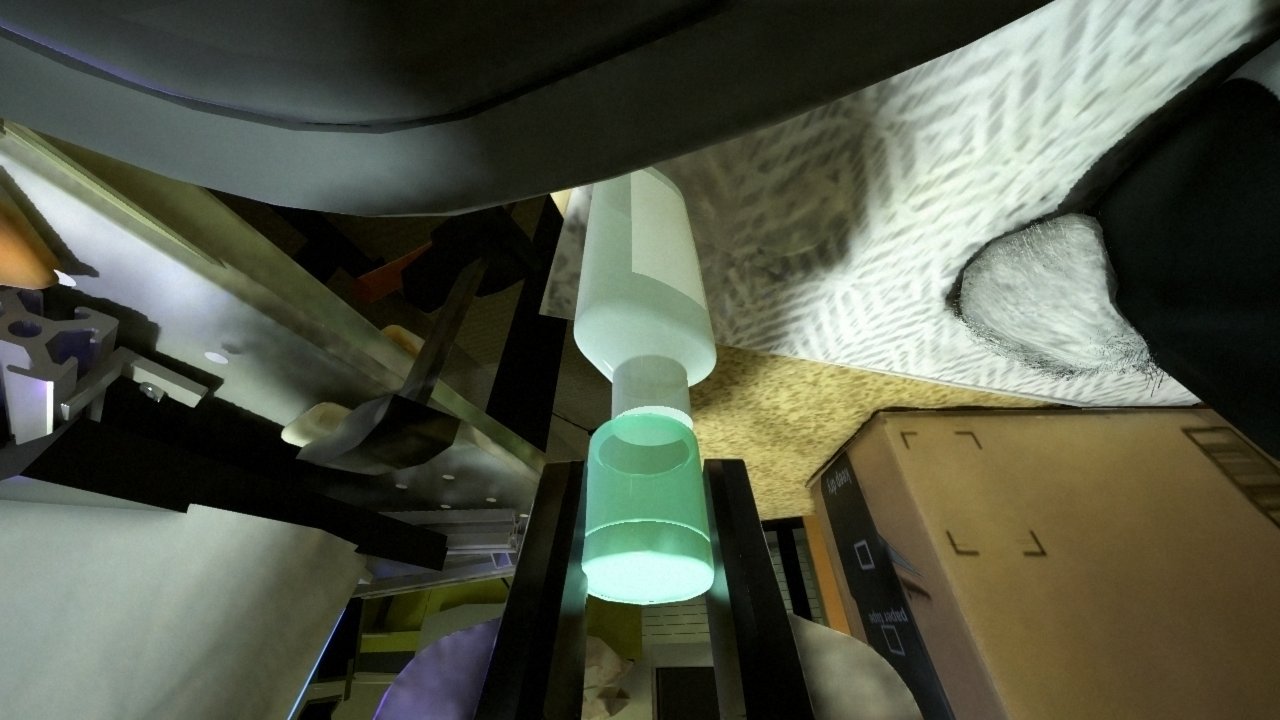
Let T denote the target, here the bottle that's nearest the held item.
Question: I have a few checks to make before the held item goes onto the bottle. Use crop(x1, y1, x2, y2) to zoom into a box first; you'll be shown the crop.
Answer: crop(500, 370, 780, 650)
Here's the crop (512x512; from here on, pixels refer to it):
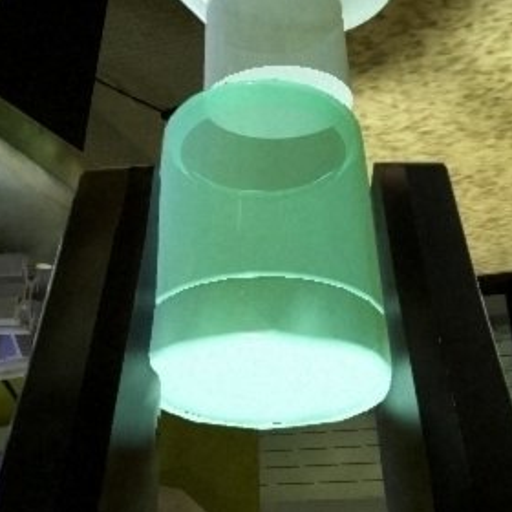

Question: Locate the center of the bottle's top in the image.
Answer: (277, 105)

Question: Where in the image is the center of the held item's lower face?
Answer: (263, 141)

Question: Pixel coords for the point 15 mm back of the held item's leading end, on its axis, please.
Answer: (264, 269)

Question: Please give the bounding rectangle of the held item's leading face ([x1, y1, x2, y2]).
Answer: [164, 77, 362, 193]

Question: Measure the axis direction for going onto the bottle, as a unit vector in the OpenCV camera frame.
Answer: [-0.02, -0.78, 0.63]

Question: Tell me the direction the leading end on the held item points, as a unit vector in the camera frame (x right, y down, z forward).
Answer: [0.00, -0.66, 0.75]

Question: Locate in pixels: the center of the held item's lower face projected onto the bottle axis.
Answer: (279, 139)

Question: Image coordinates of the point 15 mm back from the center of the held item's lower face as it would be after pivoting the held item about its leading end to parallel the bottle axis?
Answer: (266, 279)

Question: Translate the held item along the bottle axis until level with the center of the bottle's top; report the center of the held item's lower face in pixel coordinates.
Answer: (262, 107)

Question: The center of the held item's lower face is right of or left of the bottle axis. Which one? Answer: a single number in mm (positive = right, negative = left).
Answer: -2

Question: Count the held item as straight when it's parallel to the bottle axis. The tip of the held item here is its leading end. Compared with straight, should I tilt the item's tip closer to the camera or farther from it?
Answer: Closer to the camera.

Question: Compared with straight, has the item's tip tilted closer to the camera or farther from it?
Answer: Farther from the camera.
